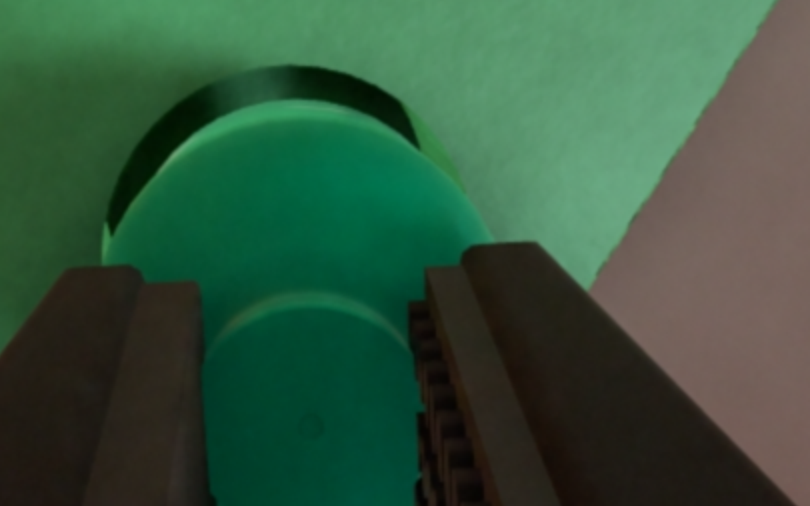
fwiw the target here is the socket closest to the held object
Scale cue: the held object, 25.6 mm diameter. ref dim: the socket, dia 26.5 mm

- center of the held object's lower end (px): (296, 270)
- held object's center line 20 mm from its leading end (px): (302, 335)
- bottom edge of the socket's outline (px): (290, 436)
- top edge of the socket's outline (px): (289, 64)
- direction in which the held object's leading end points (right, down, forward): [-0.03, -0.36, 0.93]
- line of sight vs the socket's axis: 13°

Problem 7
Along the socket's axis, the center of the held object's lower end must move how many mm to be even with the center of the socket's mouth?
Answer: Can't tell exactly when looking along the axis: about 0 to 11 mm. A side view would settle it.
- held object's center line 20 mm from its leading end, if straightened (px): (323, 340)
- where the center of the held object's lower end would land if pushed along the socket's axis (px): (293, 263)
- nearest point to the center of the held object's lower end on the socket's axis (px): (292, 263)

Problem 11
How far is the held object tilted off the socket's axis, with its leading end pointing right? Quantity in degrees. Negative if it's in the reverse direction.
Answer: +4

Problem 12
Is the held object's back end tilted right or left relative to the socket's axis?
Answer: left

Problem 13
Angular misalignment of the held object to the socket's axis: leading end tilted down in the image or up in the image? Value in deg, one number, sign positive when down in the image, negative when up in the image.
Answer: +1

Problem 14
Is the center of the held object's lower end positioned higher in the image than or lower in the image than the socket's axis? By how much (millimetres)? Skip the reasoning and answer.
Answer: 0.5 mm lower
